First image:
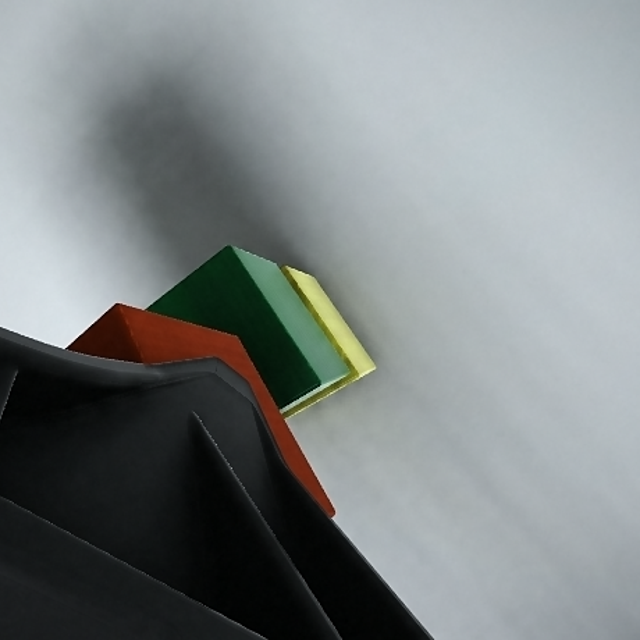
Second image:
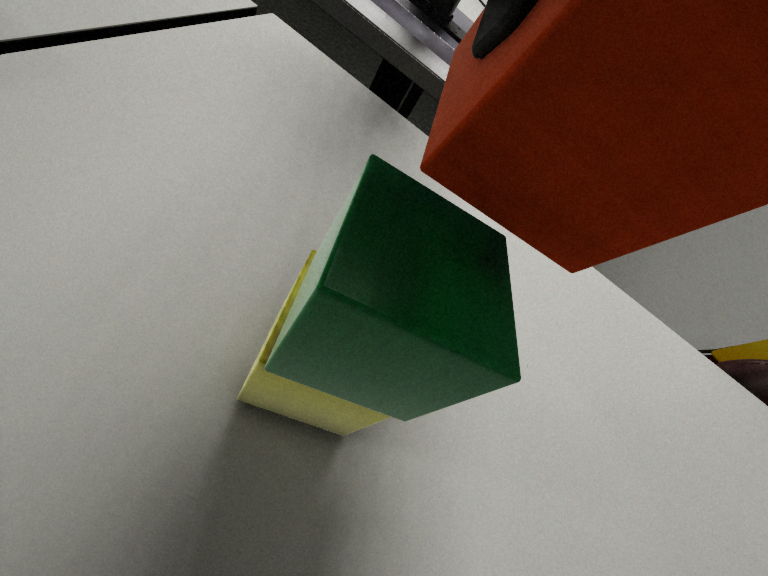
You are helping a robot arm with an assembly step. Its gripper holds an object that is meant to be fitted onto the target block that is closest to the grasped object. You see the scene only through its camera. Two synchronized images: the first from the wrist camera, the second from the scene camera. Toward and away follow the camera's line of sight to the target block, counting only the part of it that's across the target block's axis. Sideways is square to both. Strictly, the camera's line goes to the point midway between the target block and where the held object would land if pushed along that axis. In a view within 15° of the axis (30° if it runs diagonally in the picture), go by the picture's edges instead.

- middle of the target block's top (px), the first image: (207, 355)
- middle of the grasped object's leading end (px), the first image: (210, 462)
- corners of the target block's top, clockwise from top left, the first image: (113, 331), (228, 241), (323, 384), (186, 466)
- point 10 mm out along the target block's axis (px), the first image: (193, 356)
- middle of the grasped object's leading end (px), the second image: (509, 159)
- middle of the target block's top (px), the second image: (439, 254)
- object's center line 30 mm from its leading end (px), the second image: (634, 59)
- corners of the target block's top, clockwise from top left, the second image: (371, 150), (507, 235), (524, 383), (315, 287)
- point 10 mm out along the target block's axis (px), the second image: (466, 228)
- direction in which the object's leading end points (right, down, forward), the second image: [-0.47, 0.31, 0.83]
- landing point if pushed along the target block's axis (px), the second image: (466, 204)
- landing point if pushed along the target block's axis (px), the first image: (233, 449)
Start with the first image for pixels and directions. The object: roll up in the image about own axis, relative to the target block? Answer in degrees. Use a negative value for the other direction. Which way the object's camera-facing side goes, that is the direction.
1
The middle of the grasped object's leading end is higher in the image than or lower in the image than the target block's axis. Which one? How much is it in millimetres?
lower, 29.2 mm
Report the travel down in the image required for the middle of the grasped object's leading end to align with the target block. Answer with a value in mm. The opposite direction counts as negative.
-29.2
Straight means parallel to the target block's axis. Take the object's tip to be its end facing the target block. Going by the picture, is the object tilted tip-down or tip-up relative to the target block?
tip-down
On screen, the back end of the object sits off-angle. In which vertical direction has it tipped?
Up
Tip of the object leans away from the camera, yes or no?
No
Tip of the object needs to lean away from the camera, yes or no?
Yes
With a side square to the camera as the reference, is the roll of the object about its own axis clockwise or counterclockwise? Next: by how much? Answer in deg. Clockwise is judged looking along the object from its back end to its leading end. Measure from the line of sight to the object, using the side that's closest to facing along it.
counterclockwise, 22°
